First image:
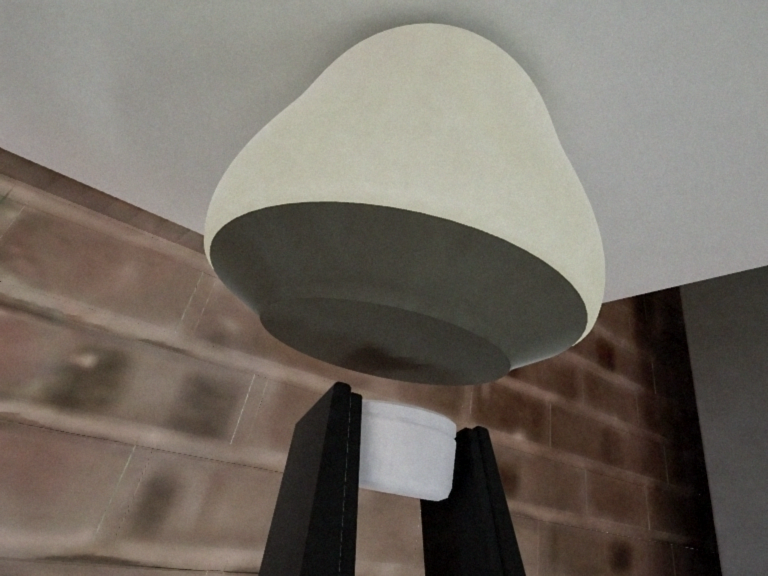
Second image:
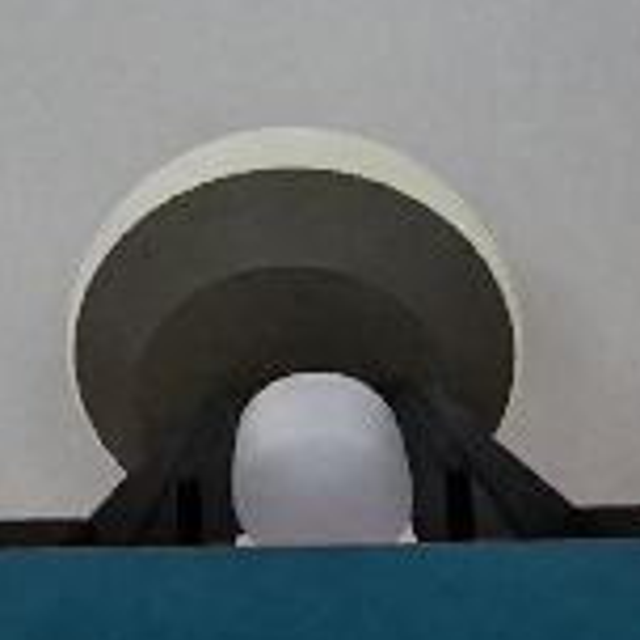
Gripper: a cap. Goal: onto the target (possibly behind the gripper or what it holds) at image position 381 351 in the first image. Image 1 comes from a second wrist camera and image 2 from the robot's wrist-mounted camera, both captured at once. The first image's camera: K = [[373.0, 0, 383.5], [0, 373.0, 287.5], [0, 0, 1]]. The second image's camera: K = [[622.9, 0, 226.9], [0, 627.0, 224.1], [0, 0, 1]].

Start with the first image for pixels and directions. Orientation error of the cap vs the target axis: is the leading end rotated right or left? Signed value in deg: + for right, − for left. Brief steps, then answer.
Leading end at (395, 415)
10 mm back along its center line: (390, 456)
If it were straight, that would be at (388, 456)
The difference has a component of 1.4 px right
At about 4.02 px/mm, that's 1.4 / 4.02 = 0.3 mm
Its tail end leans asin(0.3 / 10) = 2° that way, so its leading end points left
=> -2
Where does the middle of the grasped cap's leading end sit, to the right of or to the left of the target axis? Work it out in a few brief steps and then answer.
Leading end at (395, 415), target at (381, 351)
Gap along the axis ≈ 16.5 mm
Pushed straight on, it lands at (406, 355)
Its miss has a component of 25.0 px right
Scale that way ≈ 3.53 px/mm
Offset = 25.0 / 3.53 = 7.1 mm
=> right
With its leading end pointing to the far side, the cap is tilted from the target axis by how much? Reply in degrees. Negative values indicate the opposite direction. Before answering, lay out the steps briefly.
If it were straight, the cap would be seen about 83° from end-on
It's seen about 79° from end-on
Its tail end leans 83 - 79 = 4° to the near side, so its leading end points to the far side
=> +4
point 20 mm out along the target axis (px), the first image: (366, 424)
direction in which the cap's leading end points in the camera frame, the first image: [0.16, -0.86, 0.49]
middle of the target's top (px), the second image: (289, 408)
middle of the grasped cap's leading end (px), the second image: (317, 442)
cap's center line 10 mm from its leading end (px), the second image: (320, 477)
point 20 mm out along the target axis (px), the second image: (291, 476)
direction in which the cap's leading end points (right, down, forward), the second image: [0.09, -0.30, 0.95]
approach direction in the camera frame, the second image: [0.07, -0.38, 0.92]
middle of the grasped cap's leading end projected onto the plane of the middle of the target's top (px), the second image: (312, 389)
